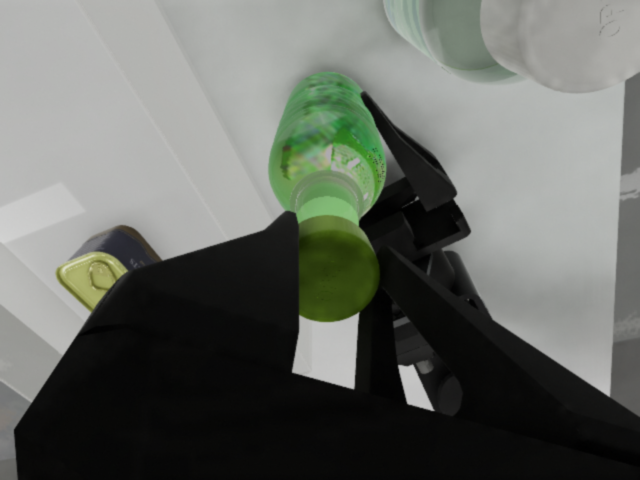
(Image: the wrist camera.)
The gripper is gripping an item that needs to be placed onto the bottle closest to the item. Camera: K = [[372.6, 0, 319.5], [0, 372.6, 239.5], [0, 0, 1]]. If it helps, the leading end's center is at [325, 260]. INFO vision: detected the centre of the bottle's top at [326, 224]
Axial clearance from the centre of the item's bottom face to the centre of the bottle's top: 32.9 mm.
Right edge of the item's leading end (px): [372, 259]
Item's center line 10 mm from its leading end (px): [328, 274]
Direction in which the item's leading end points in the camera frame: [-0.07, -0.38, 0.92]
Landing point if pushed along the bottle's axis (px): [326, 208]
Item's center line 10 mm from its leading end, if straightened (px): [325, 281]
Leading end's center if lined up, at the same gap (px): [325, 278]
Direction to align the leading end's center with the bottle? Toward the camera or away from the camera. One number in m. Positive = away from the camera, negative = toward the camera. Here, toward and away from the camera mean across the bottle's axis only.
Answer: 0.0075
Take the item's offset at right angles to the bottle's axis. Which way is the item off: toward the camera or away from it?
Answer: Toward the camera, 7.5 mm.
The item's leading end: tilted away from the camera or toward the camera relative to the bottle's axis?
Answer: Away
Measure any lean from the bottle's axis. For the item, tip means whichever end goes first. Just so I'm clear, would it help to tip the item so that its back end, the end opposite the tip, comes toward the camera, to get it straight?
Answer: No
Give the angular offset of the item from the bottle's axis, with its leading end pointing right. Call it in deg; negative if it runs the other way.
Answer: -5
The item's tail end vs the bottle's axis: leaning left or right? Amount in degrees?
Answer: 5° right
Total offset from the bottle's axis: 0.0075 m
